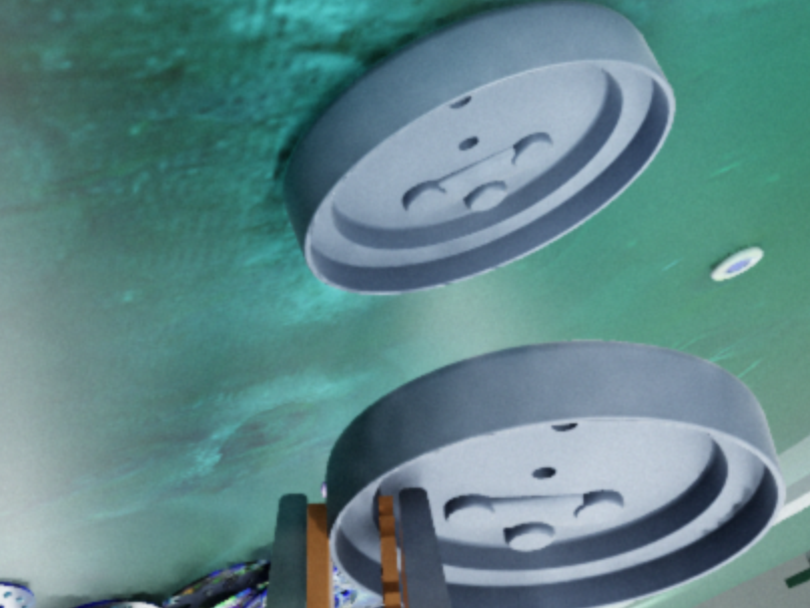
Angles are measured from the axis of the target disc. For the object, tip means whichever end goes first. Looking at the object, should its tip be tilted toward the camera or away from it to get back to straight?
toward
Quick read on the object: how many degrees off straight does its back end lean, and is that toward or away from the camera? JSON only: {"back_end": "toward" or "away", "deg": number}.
{"back_end": "toward", "deg": 17}
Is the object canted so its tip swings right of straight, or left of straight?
Right
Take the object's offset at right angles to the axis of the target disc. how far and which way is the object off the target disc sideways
9.7 mm left
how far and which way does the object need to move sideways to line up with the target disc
9.7 mm right
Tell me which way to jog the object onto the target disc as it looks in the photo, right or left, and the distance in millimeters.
Right, 9.7 millimeters
